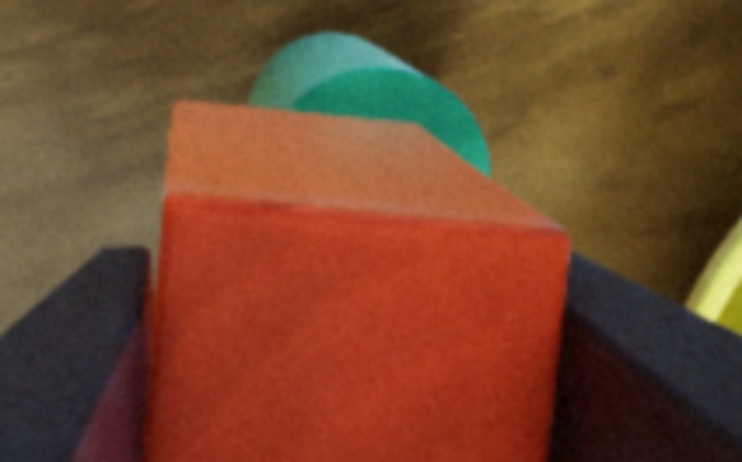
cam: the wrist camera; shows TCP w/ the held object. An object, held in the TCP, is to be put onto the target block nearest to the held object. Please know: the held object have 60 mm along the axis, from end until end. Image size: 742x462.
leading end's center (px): (287, 234)
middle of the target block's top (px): (378, 178)
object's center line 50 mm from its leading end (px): (336, 365)
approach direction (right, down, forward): [0.01, -0.09, 1.00]
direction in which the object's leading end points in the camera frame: [0.01, -0.08, 1.00]
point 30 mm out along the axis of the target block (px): (422, 227)
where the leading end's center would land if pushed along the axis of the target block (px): (279, 213)
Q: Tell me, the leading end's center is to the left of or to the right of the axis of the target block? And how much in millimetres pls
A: left, 13 mm
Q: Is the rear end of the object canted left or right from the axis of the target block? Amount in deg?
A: 0°
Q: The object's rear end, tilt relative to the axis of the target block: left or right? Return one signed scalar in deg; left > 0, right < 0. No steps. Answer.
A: 0
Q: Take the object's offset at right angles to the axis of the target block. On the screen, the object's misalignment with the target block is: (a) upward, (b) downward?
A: (b) downward
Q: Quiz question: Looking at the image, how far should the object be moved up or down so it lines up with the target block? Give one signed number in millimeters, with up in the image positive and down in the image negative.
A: +5 mm
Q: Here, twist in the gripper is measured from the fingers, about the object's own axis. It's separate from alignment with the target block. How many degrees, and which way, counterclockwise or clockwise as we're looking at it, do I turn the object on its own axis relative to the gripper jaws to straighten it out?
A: 6 degrees counterclockwise
